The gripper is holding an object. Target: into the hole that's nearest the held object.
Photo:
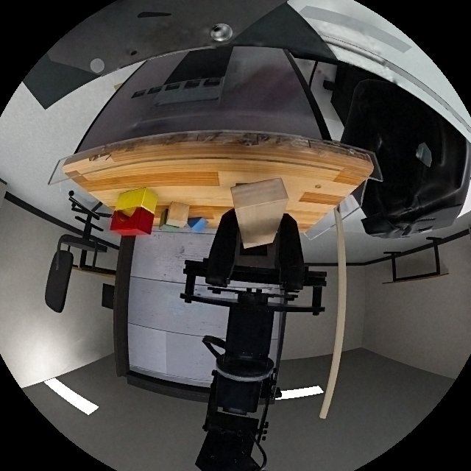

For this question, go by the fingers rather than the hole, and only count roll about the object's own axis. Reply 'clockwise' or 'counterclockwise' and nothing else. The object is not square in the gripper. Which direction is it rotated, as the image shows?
counterclockwise
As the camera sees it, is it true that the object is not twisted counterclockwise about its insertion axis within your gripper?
No
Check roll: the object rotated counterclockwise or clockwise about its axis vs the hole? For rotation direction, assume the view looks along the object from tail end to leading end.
counterclockwise
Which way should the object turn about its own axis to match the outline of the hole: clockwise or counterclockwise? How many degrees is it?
14° clockwise
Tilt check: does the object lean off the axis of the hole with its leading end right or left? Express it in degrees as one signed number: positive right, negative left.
0
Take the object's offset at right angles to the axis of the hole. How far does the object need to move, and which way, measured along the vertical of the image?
6.7 mm toward the bottom
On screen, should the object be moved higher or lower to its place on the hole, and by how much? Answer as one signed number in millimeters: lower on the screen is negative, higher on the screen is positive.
-6.7 mm
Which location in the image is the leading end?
(257, 238)
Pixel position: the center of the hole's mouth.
(253, 247)
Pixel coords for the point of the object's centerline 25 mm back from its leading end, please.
(257, 231)
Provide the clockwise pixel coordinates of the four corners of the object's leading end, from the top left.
(241, 235), (269, 229), (272, 242), (244, 248)
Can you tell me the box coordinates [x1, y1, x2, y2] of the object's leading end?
[241, 229, 272, 248]
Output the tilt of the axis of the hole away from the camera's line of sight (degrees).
12
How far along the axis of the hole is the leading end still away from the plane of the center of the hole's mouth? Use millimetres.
Can't tell exactly when looking along the axis: probably 7 to 27 mm. A look from the side would settle it.
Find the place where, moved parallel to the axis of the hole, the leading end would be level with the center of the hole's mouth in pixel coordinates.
(256, 241)
